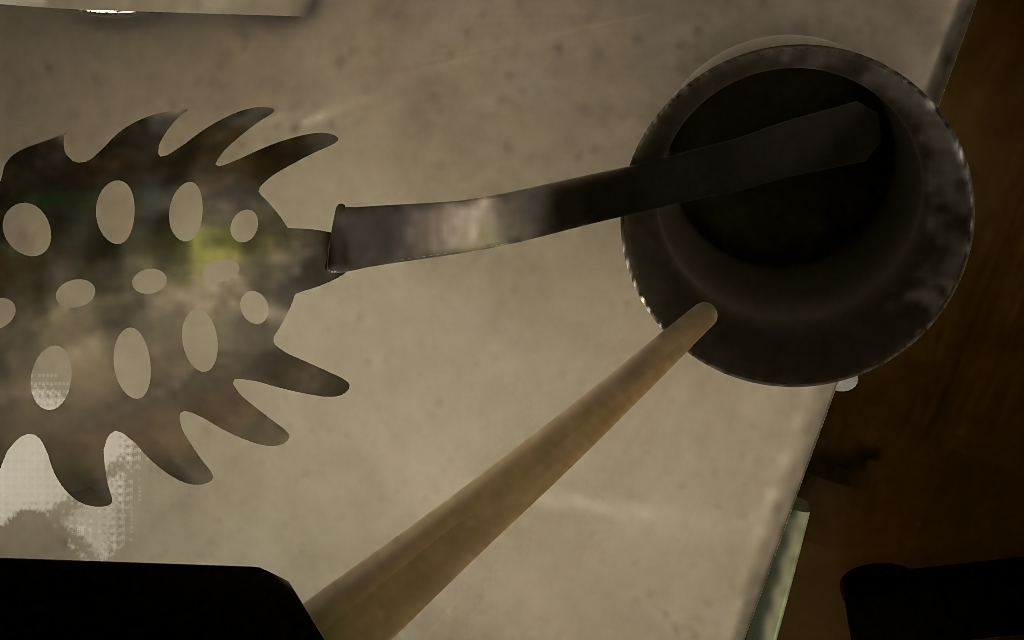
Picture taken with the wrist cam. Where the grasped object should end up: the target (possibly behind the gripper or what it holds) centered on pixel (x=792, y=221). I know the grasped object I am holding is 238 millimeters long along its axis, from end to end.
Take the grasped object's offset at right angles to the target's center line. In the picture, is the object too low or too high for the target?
It's too low in the picture.

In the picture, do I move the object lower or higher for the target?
Move it higher in the picture.

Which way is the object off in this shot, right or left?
It's off to the left.

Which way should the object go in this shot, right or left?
It should go right.

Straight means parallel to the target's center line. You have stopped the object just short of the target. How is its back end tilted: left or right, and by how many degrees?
Left, 5.8°

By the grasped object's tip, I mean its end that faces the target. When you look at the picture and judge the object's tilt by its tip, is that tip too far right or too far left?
The tip is too far right.

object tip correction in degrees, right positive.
-5.8

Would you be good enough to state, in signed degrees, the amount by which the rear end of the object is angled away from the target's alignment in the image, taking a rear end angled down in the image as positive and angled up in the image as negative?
-5.6°

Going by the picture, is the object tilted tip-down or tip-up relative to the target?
tip-down
